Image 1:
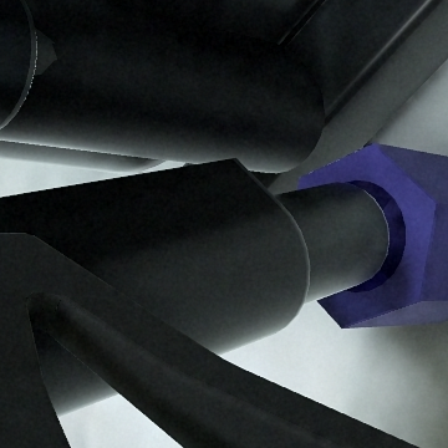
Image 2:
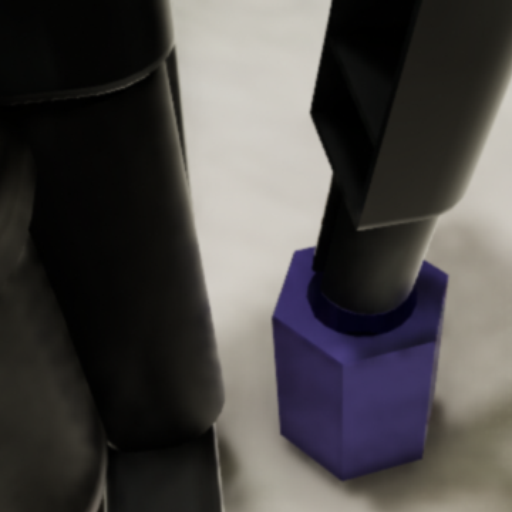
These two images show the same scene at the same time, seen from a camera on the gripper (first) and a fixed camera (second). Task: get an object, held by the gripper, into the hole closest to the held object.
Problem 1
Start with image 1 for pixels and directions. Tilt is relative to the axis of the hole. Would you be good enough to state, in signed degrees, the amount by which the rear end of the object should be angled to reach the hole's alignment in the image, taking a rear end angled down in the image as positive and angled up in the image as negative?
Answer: -11°
